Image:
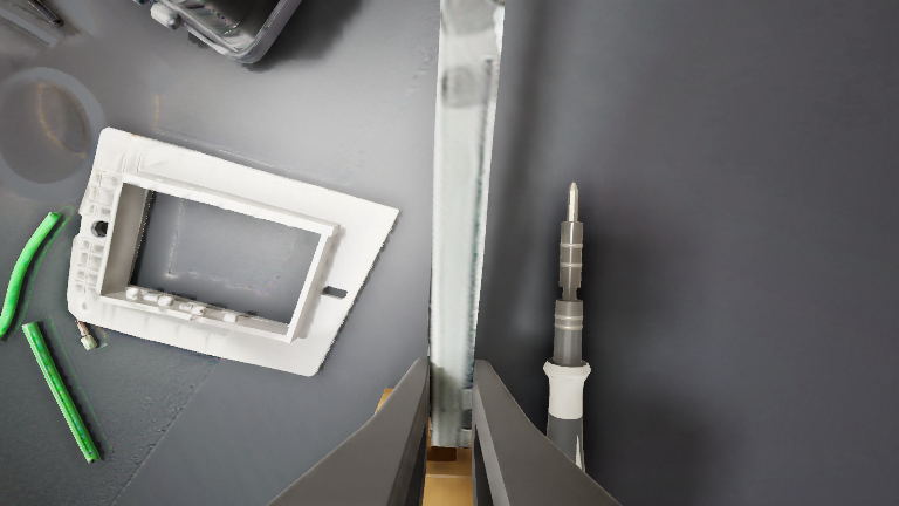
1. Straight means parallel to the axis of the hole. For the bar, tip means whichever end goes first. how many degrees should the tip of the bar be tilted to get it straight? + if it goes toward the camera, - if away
+19°

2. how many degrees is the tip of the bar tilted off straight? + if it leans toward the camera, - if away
-19°

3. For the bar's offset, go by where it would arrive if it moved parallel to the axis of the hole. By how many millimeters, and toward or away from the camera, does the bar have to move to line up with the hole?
2 mm away from the camera.

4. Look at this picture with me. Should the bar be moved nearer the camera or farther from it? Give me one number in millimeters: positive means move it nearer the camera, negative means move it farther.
-2 mm

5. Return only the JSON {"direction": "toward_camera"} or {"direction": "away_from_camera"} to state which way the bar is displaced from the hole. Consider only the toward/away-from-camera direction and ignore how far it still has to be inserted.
{"direction": "toward_camera"}

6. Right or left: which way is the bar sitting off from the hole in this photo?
right
